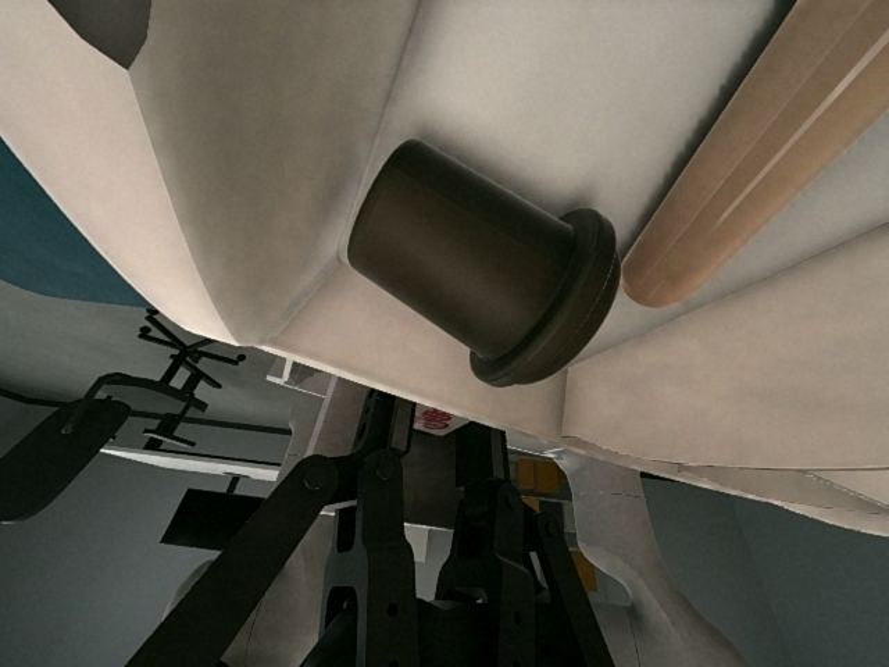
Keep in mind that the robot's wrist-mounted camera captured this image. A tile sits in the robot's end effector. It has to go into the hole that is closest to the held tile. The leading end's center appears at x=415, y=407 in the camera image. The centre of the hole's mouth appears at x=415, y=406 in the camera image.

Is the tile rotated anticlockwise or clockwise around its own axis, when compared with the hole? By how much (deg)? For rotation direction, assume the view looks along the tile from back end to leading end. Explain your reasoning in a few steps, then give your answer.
Across its leading end, its midline runs from x=386, y=398 to x=443, y=416
Matched to the hole, that would run from x=386, y=398 to x=443, y=416
So it's rolled about 0°
So: 0°
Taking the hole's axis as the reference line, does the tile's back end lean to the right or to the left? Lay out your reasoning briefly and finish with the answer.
Leading end at x=415, y=407
10 mm back along its center line: x=426, y=400
If it were straight, that would be at x=424, y=401
The difference has a component of 1.7 px to the right
At about 1.98 px/mm, that's 1.7 / 1.98 = 0.9 mm
Its back end leans asin(0.9 / 10) = 5° that way, so its leading end points to the left
So: Right
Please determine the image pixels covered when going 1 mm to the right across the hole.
1.9
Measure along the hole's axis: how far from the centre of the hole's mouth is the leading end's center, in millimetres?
2.2 mm
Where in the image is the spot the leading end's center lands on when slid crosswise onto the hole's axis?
x=417, y=405
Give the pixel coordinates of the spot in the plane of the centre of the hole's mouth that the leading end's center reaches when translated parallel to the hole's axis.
x=414, y=408
